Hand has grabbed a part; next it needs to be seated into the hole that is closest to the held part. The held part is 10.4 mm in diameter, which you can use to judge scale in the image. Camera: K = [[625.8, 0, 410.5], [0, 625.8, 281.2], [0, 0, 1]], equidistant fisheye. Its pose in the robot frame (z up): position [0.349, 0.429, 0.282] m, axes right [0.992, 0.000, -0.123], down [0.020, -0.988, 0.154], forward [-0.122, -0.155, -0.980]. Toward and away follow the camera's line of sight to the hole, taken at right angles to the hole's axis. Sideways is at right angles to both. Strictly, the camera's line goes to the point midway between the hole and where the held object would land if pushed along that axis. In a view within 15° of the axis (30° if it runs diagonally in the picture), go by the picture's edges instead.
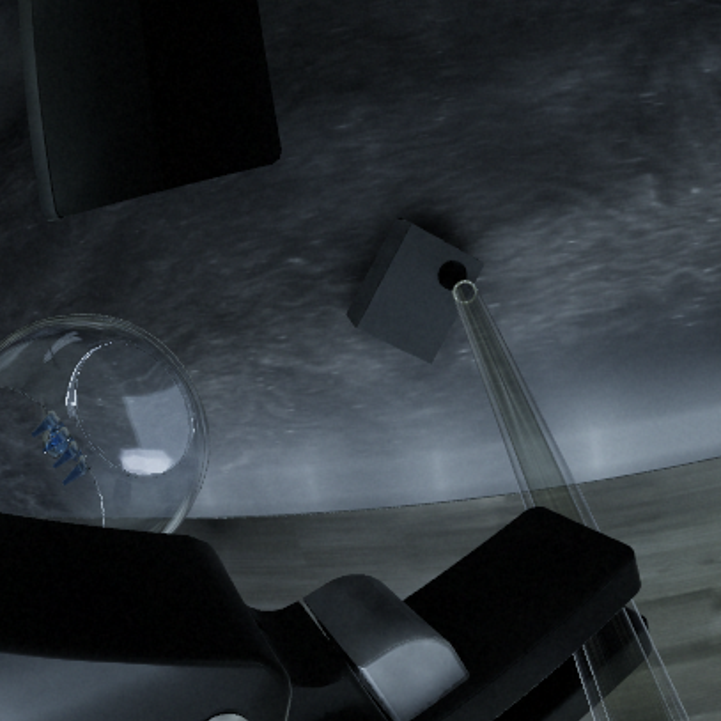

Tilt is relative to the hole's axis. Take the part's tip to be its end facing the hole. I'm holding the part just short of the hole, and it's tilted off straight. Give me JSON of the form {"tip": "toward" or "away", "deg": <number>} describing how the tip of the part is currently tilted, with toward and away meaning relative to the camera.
{"tip": "away", "deg": 9}
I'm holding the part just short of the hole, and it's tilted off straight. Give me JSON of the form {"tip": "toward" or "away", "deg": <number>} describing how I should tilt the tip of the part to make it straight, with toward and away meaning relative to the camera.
{"tip": "toward", "deg": 9}
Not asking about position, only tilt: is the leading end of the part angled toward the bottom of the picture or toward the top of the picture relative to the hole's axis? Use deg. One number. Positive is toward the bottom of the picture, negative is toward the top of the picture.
-10
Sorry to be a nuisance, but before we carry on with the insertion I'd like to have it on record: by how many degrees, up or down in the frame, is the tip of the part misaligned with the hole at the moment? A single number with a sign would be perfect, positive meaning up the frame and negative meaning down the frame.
+10°
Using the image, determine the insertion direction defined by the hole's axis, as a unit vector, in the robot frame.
[-0.36, 0.00, -0.93]
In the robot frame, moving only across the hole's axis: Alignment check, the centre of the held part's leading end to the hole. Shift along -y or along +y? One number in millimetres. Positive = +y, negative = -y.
6.7
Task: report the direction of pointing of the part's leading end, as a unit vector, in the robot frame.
[-0.15, 0.08, -0.99]
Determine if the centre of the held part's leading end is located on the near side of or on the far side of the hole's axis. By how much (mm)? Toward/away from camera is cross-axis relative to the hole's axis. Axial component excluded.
7.1 mm to the far side
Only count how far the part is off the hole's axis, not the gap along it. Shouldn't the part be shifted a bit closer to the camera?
Yes
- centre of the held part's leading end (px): (464, 292)
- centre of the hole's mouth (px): (452, 275)
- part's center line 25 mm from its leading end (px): (472, 309)
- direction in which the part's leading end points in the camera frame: [-0.03, -0.24, 0.97]
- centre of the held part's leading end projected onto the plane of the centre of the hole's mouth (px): (463, 291)
